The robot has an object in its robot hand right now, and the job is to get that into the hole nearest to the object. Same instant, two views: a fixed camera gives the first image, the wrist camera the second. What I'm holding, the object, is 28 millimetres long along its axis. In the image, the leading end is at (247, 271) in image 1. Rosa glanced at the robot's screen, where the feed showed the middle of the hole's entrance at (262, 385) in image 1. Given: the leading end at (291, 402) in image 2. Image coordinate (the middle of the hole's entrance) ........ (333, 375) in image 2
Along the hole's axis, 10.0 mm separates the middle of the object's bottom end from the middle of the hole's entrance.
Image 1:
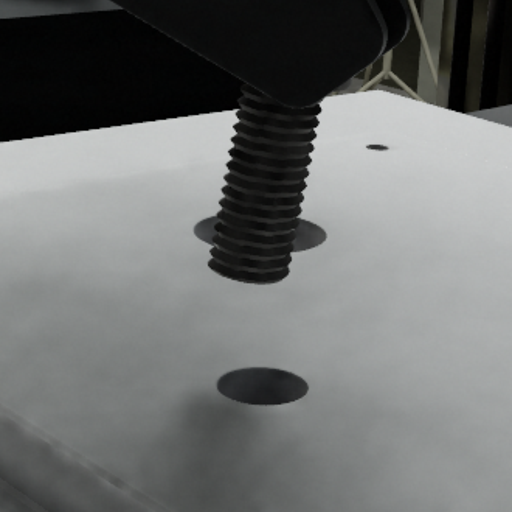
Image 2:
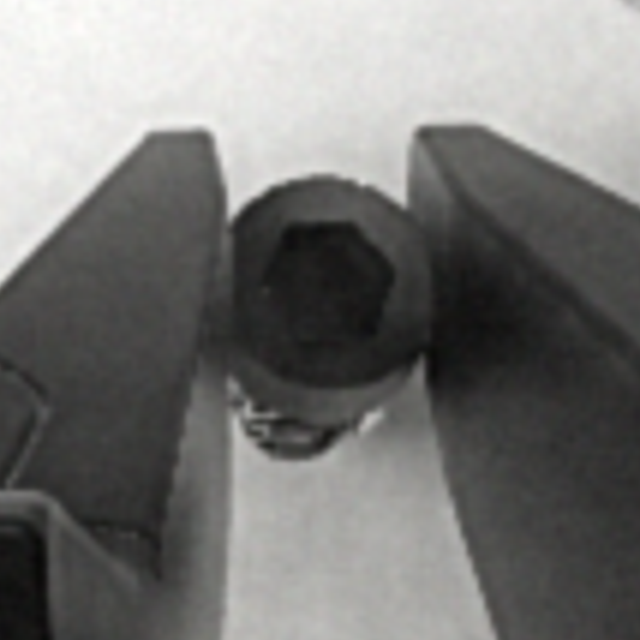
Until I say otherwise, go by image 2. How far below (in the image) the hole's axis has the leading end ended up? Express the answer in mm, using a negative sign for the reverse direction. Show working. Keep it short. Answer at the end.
Leading end at (291, 402), hole at (333, 375)
Gap along the axis ≈ 10.0 mm
Pushed straight in, it lands at (273, 418)
Its miss has a component of 42.8 px toward the bottom of the picture
Scale that way ≈ 13.58 px/mm
Offset = 42.8 / 13.58 = 3.2 mm
=> 3.2
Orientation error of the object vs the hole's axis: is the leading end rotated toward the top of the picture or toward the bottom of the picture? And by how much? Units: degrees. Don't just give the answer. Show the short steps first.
Leading end at (291, 402)
20 mm back along its center line: (315, 320)
If it were straight, that would be at (336, 362)
The difference has a component of 42.8 px toward the top of the picture
At about 16.9 px/mm, that's 42.8 / 16.9 = 2.5 mm
Its back end leans asin(2.5 / 20) = 7° that way, so its leading end points toward the bottom of the picture
=> 7° down
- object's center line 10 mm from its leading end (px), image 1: (266, 176)
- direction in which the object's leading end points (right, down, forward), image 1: [-0.21, 0.94, 0.26]
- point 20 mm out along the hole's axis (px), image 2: (381, 335)
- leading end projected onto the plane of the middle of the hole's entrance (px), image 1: (243, 363)
